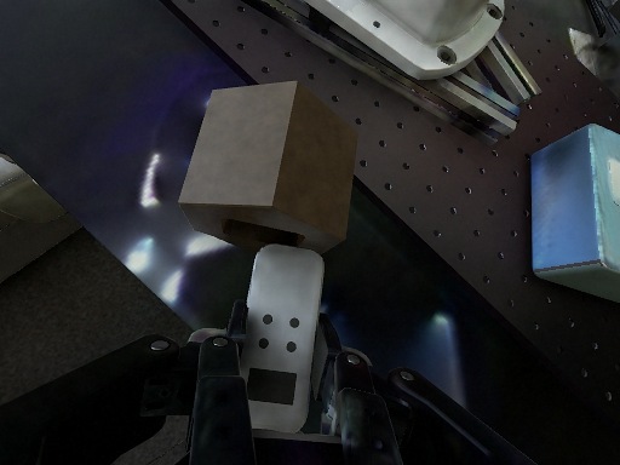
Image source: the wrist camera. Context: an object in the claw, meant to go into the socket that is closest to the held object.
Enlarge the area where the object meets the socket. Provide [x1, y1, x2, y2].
[130, 105, 490, 465]
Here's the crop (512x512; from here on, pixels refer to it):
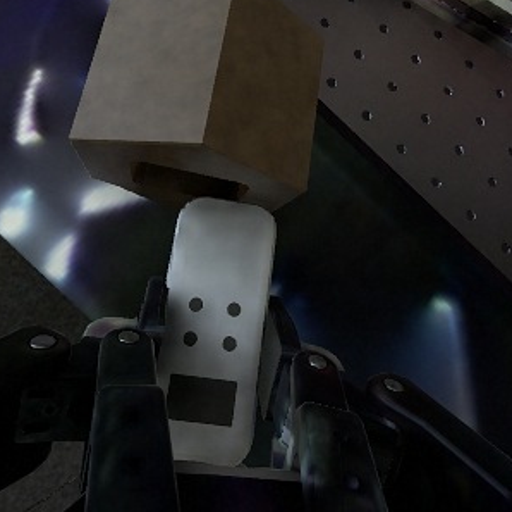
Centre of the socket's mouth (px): (188, 184)
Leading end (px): (230, 207)
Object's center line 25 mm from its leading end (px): (219, 275)
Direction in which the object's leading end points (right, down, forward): [0.13, -0.94, 0.31]
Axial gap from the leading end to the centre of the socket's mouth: 2.0 mm
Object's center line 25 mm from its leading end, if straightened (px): (218, 275)
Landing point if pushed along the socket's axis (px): (231, 201)

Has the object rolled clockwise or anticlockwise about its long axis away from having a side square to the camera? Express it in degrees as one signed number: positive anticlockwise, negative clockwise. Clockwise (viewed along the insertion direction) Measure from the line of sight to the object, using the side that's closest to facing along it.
0

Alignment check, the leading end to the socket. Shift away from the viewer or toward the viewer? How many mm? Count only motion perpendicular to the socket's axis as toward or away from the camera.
Unclear from this view: probably between 18.0 mm toward and 8.0 mm toward. I'd look again from closer, or from another side.

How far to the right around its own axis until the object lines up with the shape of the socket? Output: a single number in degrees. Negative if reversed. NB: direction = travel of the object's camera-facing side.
+9

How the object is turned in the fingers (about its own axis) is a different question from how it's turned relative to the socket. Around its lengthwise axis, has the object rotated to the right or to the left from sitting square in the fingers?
Left

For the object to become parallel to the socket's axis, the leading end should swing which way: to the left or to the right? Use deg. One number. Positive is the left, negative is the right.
-1

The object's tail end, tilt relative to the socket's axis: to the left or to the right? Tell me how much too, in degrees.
1° right

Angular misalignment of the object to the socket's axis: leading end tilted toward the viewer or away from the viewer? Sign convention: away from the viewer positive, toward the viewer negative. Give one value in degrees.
+2

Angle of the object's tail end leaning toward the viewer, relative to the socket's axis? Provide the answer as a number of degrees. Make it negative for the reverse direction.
+2
